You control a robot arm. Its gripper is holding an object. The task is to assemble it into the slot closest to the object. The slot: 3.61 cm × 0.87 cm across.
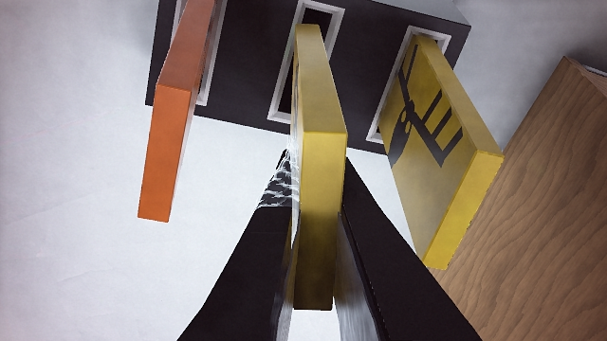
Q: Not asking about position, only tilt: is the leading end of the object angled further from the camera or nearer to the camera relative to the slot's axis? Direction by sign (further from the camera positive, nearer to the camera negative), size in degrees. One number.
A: 10

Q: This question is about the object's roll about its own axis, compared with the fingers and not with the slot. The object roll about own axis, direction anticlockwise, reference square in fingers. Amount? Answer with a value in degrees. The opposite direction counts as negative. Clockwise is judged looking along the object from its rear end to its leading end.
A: -1

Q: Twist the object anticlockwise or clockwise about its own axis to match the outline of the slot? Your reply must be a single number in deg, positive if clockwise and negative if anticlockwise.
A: 11

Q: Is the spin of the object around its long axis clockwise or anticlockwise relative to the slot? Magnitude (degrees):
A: 11° anticlockwise

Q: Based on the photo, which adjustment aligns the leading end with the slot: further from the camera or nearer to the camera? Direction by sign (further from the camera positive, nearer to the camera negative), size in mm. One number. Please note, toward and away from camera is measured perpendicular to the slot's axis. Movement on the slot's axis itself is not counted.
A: -2.1

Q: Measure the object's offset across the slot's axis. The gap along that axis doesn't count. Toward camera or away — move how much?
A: 2.1 mm toward the camera.

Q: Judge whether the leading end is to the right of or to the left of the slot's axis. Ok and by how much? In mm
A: 0.4 mm left

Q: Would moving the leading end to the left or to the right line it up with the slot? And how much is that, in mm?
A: 0.4 mm right
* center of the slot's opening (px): [304, 67]
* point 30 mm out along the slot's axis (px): [308, 112]
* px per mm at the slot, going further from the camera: 3.0
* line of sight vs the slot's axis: 24°
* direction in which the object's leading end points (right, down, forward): [-0.03, -0.41, 0.91]
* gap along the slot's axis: 4.8 mm
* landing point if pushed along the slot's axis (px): [303, 73]
